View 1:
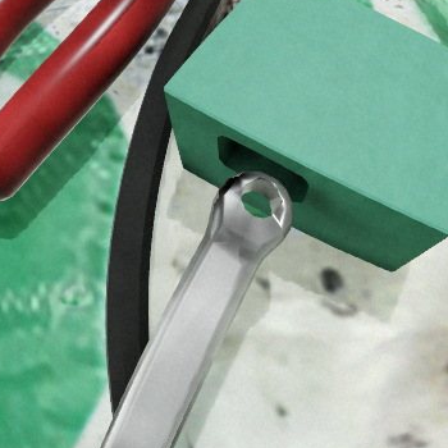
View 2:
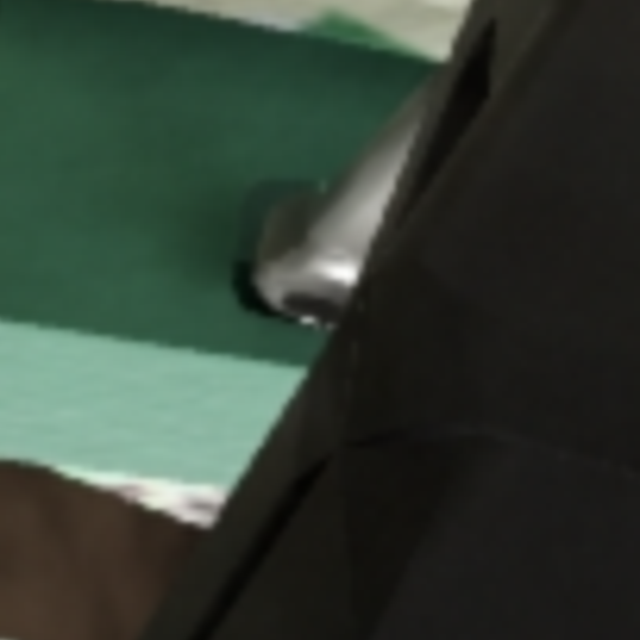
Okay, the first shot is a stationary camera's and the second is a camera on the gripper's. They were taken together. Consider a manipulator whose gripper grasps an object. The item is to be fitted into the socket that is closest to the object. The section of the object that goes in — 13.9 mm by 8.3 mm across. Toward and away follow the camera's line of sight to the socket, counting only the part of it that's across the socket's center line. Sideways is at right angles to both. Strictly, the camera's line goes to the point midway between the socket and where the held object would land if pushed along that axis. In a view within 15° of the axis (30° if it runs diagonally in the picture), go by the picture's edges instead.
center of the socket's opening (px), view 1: (260, 171)
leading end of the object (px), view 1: (269, 181)
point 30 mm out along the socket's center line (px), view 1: (183, 310)
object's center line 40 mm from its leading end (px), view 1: (165, 384)
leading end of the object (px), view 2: (310, 286)
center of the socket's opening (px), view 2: (336, 257)
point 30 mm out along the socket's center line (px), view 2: (453, 148)
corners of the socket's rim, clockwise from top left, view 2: (245, 169), (437, 205), (427, 346), (228, 313)
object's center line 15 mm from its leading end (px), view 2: (365, 231)
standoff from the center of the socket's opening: 3 mm
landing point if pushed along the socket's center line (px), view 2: (301, 294)
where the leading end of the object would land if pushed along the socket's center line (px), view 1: (276, 169)
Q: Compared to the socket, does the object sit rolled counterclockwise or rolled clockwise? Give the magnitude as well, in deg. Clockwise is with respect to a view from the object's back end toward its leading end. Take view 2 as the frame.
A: clockwise, 10°
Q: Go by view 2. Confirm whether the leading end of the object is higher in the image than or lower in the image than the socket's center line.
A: lower
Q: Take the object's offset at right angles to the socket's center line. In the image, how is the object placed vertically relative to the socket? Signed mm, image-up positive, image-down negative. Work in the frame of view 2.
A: -4 mm
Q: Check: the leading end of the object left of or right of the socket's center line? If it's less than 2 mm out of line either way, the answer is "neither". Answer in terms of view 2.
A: left
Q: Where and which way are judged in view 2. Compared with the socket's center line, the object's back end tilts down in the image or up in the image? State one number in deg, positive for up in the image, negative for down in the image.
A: 1
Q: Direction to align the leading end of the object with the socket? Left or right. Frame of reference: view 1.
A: left
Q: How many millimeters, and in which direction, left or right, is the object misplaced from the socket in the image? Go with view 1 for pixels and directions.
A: 2 mm, right
